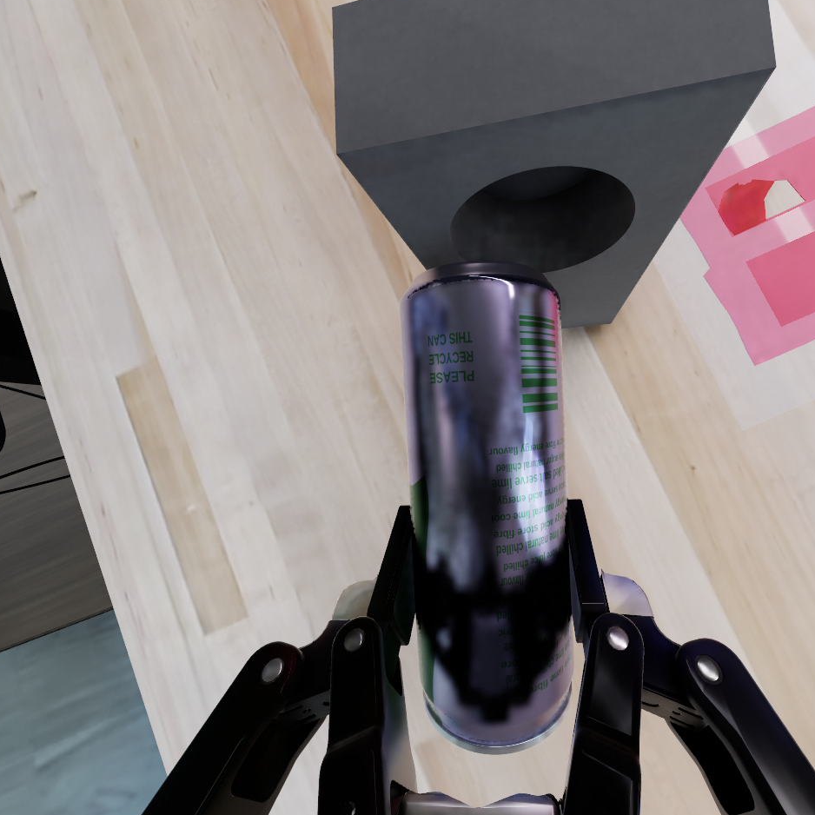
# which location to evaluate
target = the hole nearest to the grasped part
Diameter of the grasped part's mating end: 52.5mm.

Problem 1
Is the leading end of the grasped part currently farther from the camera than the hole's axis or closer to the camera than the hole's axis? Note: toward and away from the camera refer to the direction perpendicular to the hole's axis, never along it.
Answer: farther
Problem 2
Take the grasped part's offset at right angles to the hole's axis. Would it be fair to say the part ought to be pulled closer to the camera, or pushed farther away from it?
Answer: pulled
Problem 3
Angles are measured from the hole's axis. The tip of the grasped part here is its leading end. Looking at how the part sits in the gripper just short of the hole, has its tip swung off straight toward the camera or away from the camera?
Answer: Its tip has swung 5.5° toward the camera.
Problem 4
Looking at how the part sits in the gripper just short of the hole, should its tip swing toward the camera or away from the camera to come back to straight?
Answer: Its tip should swing 5.5° away from the camera.
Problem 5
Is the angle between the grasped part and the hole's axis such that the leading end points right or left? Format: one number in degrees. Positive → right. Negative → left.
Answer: 1.2
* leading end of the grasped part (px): [479, 285]
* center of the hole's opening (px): [539, 234]
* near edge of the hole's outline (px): [546, 167]
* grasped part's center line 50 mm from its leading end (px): [485, 434]
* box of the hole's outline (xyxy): [449, 166, 635, 274]
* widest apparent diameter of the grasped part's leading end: 138 px
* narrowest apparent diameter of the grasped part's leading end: 45 px
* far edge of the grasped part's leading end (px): [485, 303]
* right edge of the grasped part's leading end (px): [547, 280]
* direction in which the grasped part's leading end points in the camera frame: [-0.04, -1.00, -0.03]
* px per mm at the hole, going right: 3.3
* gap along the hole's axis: 11 mm
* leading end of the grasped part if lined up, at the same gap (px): [541, 267]
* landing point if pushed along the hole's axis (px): [477, 254]
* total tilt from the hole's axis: 5.6°
